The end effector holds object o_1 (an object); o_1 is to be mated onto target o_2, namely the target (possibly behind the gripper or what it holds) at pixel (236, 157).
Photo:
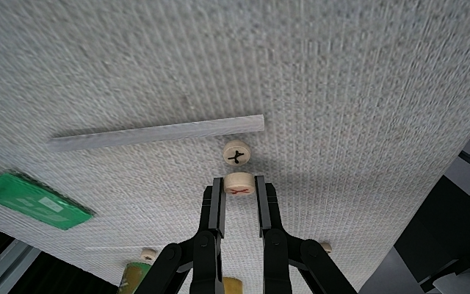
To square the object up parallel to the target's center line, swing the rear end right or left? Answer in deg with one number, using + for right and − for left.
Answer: -1
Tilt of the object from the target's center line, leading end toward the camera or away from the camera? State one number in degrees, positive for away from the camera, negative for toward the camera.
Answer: -20
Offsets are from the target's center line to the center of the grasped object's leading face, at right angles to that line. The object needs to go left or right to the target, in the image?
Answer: Left
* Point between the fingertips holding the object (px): x=239, y=190
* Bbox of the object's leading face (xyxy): [224, 171, 254, 182]
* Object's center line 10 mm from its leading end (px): x=239, y=189
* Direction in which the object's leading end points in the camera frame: [-0.02, -0.85, 0.53]
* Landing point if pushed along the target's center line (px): x=239, y=157
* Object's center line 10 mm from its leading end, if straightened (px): x=239, y=187
